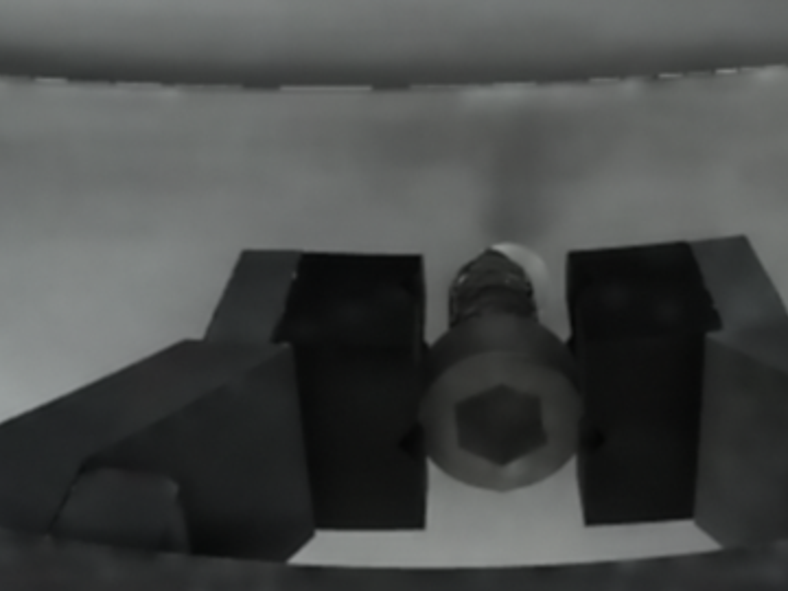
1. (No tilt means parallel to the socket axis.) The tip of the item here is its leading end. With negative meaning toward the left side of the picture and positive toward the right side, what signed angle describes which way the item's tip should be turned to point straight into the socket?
-9°
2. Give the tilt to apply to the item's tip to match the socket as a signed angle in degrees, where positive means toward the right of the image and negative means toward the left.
-9°
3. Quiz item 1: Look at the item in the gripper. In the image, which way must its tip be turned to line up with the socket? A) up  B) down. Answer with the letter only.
B
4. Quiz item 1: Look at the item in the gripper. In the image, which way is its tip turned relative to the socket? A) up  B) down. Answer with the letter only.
A
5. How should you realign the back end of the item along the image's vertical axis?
Tilt it up
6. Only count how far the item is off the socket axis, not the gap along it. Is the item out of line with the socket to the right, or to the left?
left
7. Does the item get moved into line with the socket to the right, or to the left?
right
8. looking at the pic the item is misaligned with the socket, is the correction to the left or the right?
to the right
